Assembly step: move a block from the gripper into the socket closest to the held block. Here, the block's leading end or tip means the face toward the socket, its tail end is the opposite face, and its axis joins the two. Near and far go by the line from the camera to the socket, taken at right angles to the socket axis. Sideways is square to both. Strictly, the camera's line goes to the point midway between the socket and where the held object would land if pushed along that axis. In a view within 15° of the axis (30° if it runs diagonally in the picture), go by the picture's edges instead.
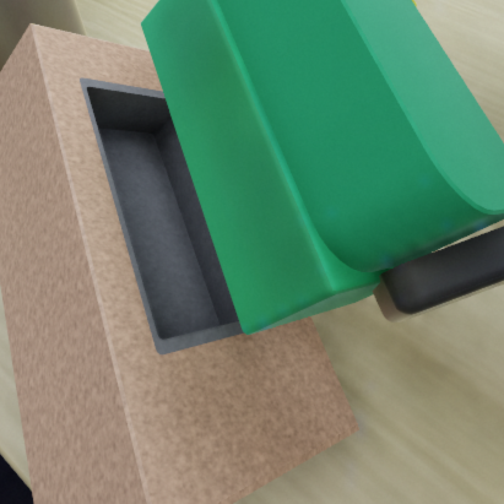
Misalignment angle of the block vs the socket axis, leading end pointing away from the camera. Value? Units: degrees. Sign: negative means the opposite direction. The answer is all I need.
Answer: 3.5
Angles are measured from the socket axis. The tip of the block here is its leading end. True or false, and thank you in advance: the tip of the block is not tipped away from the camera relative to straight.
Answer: False
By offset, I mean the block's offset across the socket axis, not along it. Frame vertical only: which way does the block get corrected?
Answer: Toward the top
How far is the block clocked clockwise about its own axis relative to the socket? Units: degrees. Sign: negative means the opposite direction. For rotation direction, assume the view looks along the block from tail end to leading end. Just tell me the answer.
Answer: -0.7
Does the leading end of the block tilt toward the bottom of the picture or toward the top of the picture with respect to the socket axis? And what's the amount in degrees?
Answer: 2.0° up
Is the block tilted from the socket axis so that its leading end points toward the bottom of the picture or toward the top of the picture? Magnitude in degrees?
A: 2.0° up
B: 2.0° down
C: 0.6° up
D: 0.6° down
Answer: A
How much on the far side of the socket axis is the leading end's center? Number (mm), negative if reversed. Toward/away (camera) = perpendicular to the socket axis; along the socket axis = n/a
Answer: -12
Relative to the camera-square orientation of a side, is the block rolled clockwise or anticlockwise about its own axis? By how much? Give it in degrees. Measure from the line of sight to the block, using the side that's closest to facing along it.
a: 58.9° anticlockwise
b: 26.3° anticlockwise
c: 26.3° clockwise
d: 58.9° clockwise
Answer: c
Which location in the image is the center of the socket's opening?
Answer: (174, 196)
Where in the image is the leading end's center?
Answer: (245, 156)
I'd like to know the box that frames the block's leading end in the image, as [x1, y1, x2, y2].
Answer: [139, 20, 358, 336]
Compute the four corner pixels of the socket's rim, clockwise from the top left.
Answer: (85, 86), (183, 101), (268, 314), (159, 340)
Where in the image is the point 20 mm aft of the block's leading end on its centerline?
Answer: (316, 101)
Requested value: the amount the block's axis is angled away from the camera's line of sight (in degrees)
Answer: 52.9
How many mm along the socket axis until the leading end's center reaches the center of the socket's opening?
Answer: 32 mm
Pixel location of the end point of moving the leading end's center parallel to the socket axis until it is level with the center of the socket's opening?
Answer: (157, 231)
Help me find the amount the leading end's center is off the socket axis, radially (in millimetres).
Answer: 13
